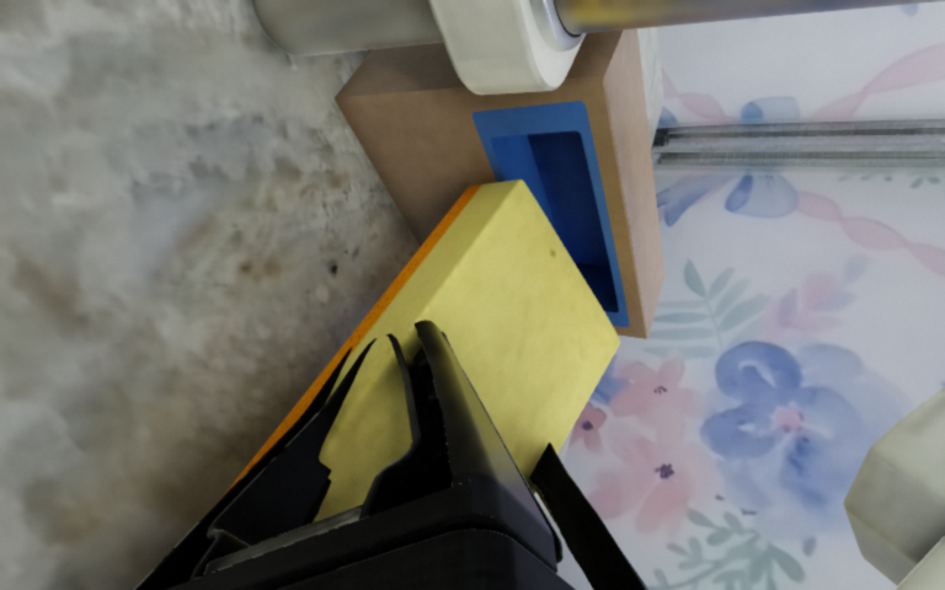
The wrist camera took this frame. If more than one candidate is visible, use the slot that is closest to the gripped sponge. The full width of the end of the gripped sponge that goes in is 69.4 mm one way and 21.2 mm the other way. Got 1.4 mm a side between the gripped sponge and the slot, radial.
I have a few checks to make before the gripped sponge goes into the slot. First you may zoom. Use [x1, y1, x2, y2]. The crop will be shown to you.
[340, 40, 760, 460]
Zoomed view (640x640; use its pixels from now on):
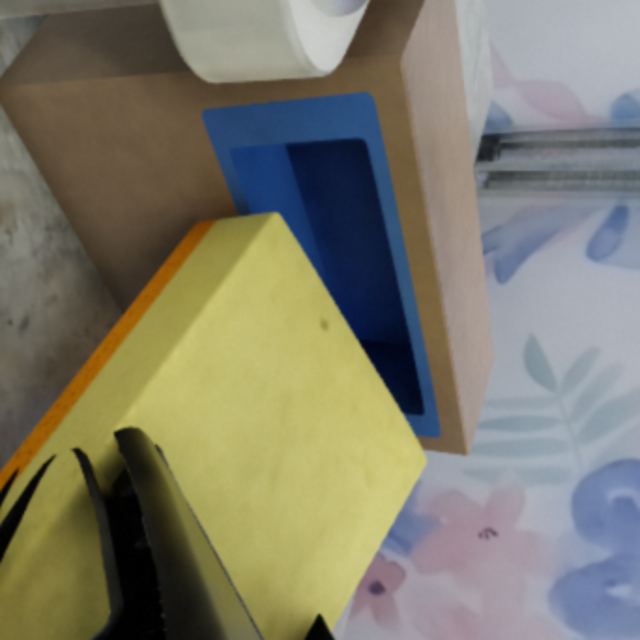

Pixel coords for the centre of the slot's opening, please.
(339,297)

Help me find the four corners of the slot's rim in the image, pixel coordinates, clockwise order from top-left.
(225,143), (366,138), (427,416), (321,403)

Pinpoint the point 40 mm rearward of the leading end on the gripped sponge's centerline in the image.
(214,511)

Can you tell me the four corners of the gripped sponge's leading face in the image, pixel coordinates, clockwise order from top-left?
(196,212), (281,209), (433,458), (354,441)

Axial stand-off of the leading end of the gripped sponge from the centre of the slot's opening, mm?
4.6 mm

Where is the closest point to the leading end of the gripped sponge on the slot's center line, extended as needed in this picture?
(332,315)

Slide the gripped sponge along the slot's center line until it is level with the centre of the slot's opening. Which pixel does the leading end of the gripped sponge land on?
(330,326)

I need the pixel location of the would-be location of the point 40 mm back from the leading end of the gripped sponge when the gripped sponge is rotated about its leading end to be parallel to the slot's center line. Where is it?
(255,522)

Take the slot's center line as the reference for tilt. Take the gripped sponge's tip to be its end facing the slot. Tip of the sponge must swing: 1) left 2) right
1

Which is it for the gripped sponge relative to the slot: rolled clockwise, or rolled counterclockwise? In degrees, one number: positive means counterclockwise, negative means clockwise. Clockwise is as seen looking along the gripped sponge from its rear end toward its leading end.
14.5

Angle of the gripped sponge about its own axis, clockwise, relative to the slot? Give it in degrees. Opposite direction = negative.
-14.5

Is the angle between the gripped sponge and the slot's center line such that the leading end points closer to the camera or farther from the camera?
closer

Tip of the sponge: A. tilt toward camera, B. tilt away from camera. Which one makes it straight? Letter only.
B

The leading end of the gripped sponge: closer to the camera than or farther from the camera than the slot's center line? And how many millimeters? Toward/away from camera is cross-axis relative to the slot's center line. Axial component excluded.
farther, 9.5 mm

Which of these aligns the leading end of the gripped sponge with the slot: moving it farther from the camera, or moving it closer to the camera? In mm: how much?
closer, 9.5 mm
